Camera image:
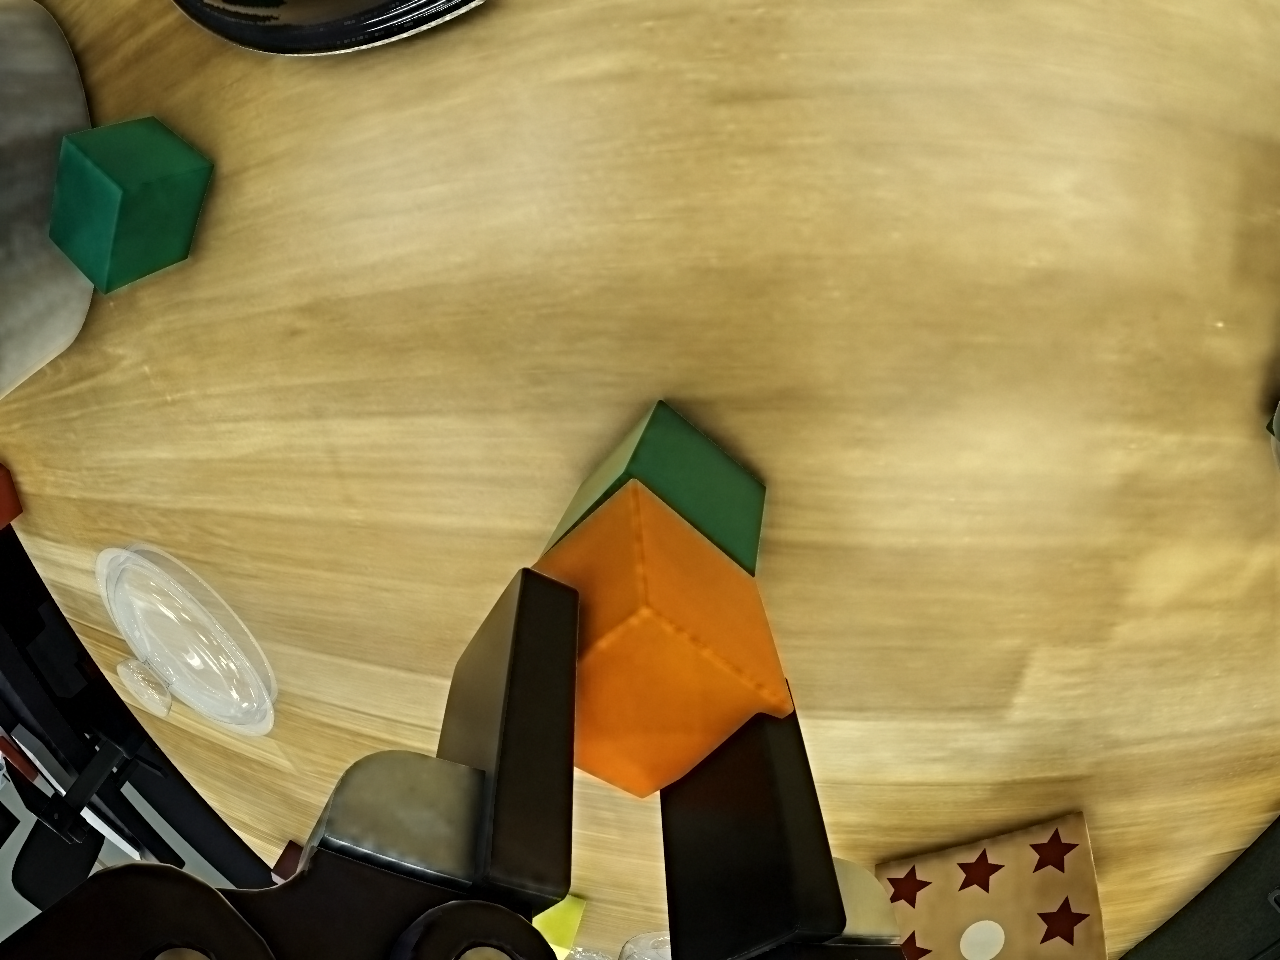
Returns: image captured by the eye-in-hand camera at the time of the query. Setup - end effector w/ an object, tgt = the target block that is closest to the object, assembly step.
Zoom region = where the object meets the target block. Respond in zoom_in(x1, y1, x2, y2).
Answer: zoom_in(400, 370, 900, 870)
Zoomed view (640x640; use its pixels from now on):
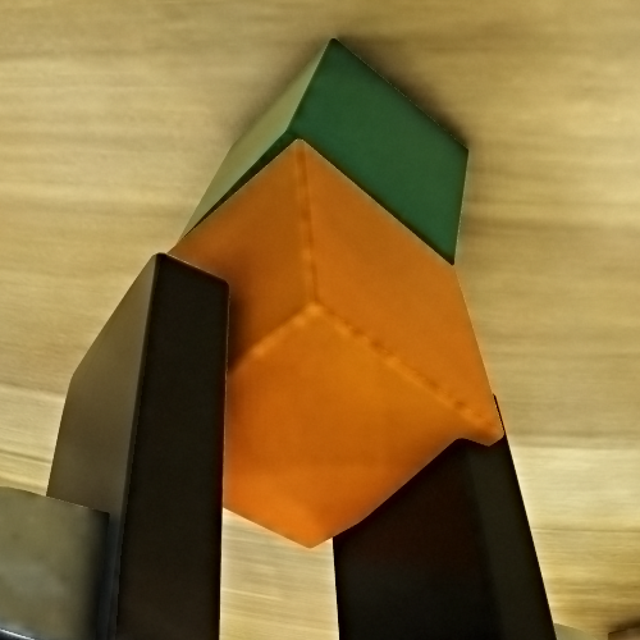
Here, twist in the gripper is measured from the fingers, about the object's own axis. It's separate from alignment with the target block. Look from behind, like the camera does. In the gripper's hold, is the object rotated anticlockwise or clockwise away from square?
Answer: It's rotated clockwise by 12.8 degrees.
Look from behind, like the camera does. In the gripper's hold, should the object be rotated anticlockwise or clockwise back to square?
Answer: It should be rotated anticlockwise by 12.8 degrees.
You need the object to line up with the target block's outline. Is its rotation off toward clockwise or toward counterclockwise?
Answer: It's off toward clockwise.
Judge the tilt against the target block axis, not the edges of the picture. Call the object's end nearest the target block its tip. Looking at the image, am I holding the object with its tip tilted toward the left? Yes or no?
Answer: Yes
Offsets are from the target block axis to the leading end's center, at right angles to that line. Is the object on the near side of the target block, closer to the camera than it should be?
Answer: Yes
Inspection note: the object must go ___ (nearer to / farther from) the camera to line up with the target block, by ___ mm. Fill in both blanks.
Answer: Farther from, 2.2 mm
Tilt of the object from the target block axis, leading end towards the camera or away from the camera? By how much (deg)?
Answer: away, 5.4 deg
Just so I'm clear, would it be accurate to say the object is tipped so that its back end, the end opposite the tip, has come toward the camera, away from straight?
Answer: Yes
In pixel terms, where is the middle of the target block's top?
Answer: (307, 259)
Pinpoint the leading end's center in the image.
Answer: (298, 273)
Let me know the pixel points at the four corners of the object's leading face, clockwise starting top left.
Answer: (137, 275), (299, 133), (457, 267), (298, 382)
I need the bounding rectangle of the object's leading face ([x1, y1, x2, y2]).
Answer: [137, 133, 457, 382]
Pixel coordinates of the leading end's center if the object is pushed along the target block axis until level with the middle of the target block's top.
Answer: (308, 245)
